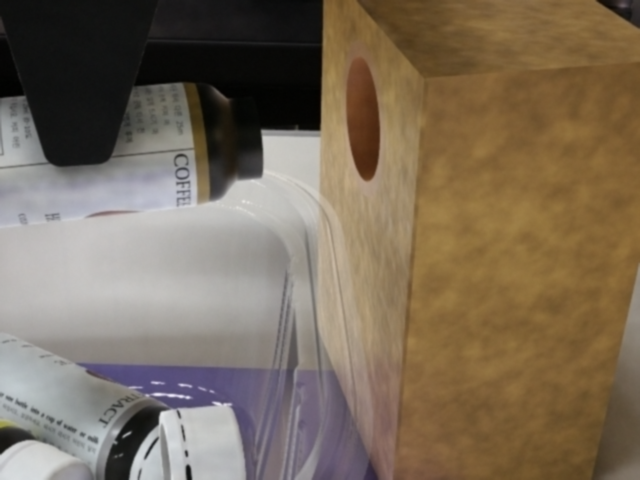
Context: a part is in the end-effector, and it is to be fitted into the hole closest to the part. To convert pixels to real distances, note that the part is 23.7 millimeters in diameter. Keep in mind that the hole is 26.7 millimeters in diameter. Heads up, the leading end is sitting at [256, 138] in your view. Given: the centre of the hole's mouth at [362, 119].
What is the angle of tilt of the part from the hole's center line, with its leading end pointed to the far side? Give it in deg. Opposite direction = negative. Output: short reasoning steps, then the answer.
If it were straight, the part would be seen about 81° from end-on
It's seen about 82° from end-on
Its back end leans 82 - 81 = 1° to the far side, so its leading end points to the near side
So: -1
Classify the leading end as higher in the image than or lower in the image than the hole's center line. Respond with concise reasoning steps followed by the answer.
Leading end at [256, 138], hole at [362, 119]
Gap along the axis ≈ 25.4 mm
Pushed straight in, it lands at [381, 127]
Its miss has a component of 9.7 px toward the bottom of the picture
Scale that way ≈ 4.87 px/mm
Offset = 9.7 / 4.87 = 2.0 mm
So: lower
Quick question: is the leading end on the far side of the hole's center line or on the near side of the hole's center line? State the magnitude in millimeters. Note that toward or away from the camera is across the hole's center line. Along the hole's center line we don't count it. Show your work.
Leading end at [256, 138], hole at [362, 119]
Gap along the axis ≈ 25.4 mm
Pushed straight in, it lands at [381, 127]
Its miss has a component of 18.3 px to the near side
Scale that way ≈ 1.31 px/mm
Offset = 18.3 / 1.31 = 14.0 mm
So: 14.0 mm to the near side
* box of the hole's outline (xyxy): [346, 56, 379, 181]
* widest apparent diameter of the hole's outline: 126 px
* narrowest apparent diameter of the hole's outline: 32 px
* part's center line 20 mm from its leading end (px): [152, 148]
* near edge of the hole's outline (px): [379, 117]
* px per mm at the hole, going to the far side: 1.2
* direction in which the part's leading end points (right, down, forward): [0.97, -0.12, 0.19]
